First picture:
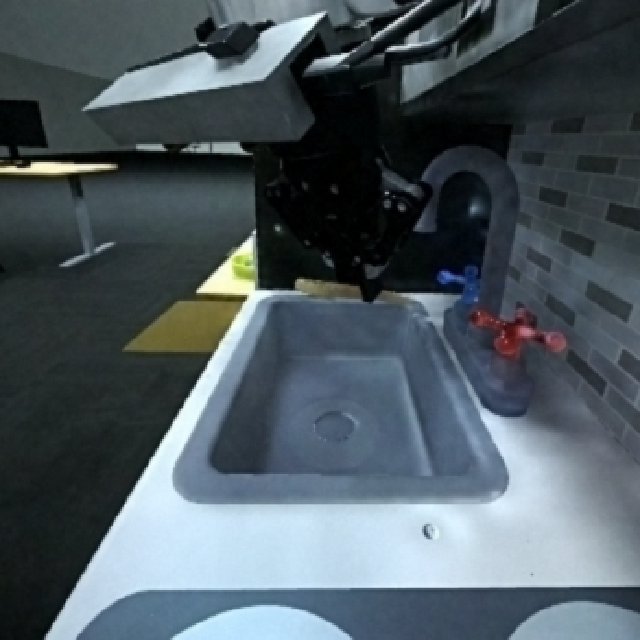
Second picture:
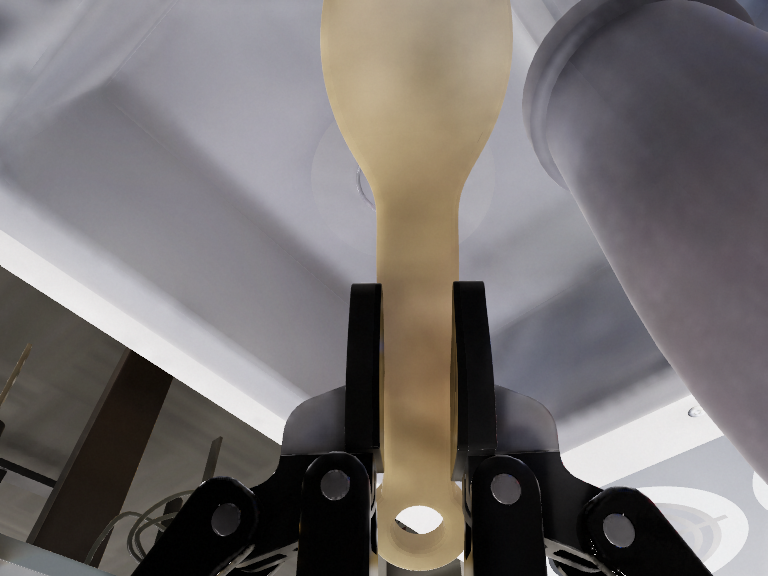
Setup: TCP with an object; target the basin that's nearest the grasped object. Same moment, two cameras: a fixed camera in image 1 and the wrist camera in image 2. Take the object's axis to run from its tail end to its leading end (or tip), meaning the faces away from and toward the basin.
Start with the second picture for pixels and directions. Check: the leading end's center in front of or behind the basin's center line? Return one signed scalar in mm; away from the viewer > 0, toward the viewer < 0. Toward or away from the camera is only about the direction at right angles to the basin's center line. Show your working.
The second picture: leading end at [414, 277], basin at [406, 256]
The first picture: leading end at [364, 297], basin at [342, 357]
Let g be the gap along the axis, d the offset away from the second picture's camera, and s the offset to the right in the second picture
s ≈ 2.0 mm
In the second picture it looks 5.1 mm out along the axis: 0.56 g + 0.83 d - 0.01 s = 5.1
In the first picture it looks 50.0 mm out along the axis: 0.84 g - 0.45 d - 0.32 s = 50.0
Solving: g = 46.7 mm, d = -25.3 mm
Answer: -25.3

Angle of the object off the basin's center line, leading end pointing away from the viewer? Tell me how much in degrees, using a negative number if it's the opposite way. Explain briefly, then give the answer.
If it were straight, the object would be seen about 36° from end-on
It's seen about 15° from end-on
Its tail end leans 36 - 15 = 21° toward the viewer, so its leading end points away from the viewer
Answer: +21

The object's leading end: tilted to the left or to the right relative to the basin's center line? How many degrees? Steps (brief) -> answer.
Leading end at [414, 277]
10 mm back along its center line: [415, 289]
If it were straight, that would be at [416, 303]
The difference has a component of 0.0 px to the right
At about 4.47 px/mm, that's 0.0 / 4.47 = 0.0 mm
Its tail end leans asin(0.0 / 10) = 0° that way
Answer: 0°
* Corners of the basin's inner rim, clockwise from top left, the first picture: [272, 299], [410, 302], [486, 476], [196, 475]
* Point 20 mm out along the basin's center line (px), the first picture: [343, 336]
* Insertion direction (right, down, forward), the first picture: [-0.04, 0.94, 0.34]
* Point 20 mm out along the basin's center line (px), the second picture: [408, 293]
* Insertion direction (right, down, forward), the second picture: [0.00, -0.61, 0.80]
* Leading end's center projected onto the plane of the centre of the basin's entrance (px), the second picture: [408, 186]
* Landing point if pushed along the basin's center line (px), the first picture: [361, 345]

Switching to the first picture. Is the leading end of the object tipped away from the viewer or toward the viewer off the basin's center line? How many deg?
18° toward

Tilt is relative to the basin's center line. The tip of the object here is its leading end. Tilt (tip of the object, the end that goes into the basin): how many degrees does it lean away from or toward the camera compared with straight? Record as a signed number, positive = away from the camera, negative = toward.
-18°
